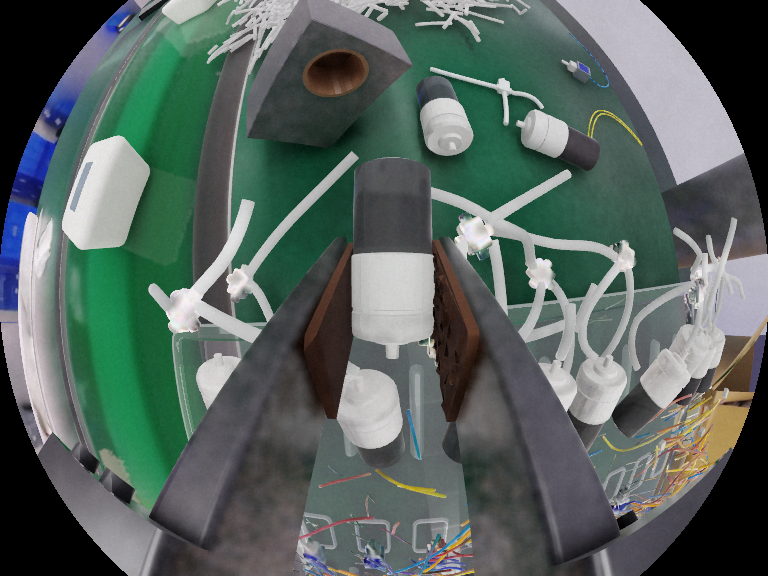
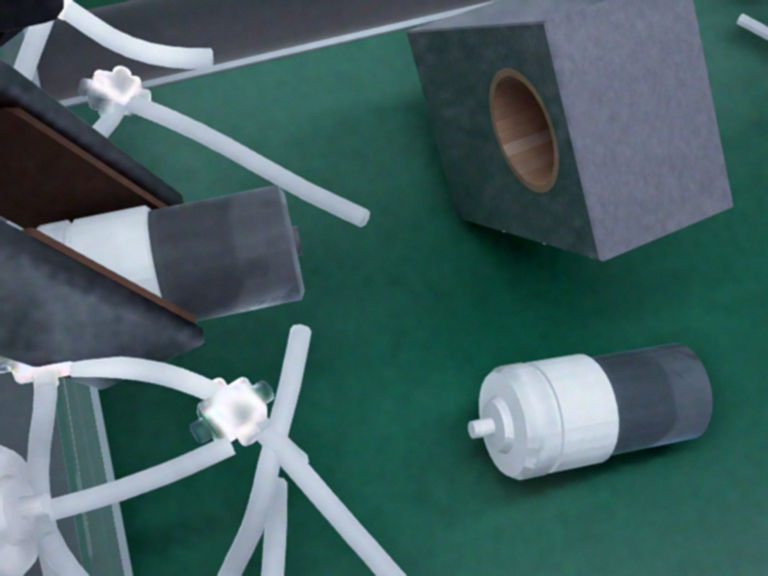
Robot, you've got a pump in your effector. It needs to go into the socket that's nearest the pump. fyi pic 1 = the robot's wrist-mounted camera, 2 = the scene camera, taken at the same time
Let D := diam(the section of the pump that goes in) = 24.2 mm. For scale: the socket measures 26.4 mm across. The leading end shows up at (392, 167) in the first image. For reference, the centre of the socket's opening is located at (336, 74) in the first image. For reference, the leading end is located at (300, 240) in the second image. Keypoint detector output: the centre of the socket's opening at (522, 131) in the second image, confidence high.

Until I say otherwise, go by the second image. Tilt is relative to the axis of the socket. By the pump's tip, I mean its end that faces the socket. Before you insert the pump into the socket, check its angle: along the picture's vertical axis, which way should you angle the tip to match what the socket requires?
Up

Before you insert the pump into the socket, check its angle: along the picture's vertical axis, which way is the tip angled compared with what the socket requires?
Down
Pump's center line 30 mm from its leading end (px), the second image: (157, 269)
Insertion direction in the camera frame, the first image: [-0.24, -0.97, 0.07]
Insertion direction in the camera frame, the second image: [0.89, -0.36, 0.28]
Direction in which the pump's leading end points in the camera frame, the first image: [0.00, -1.00, -0.05]
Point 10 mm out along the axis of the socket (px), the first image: (339, 87)
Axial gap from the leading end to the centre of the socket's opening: 61.2 mm
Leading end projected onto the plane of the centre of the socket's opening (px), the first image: (355, 59)
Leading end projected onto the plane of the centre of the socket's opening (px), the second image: (549, 145)

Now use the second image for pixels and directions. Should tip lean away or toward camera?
away

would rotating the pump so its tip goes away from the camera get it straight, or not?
yes

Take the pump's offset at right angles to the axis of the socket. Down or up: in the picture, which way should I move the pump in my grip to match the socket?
up

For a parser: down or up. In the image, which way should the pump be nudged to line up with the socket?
up

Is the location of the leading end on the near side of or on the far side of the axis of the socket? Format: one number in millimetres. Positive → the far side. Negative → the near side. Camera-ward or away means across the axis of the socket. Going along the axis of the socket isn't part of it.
-10.2

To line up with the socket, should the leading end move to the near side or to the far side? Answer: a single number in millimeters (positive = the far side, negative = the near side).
10.2
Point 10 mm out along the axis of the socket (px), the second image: (485, 145)
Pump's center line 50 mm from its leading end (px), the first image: (392, 323)
